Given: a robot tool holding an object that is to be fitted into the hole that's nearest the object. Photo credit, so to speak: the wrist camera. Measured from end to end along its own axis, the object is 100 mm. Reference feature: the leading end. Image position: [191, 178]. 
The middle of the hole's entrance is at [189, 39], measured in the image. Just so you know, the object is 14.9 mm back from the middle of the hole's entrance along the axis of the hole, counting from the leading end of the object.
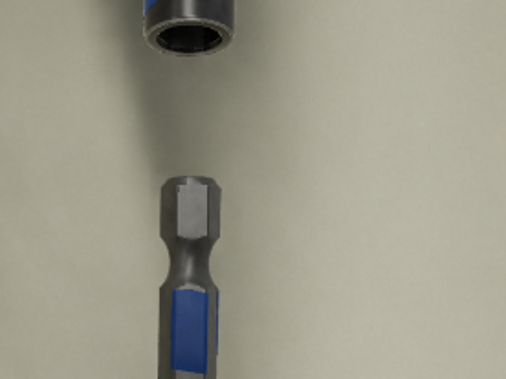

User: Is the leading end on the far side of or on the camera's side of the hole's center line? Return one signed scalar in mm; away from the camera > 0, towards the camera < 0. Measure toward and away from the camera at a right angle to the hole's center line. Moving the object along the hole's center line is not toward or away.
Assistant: +2.8
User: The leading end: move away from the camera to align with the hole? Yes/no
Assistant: no
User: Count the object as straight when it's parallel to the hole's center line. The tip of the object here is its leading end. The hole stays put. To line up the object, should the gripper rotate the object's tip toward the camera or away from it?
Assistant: Rotate the tip 8° away from the camera.
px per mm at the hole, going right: 8.9
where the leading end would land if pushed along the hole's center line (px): [193, 49]
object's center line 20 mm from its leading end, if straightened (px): [188, 350]
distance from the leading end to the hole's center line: 2.8 mm
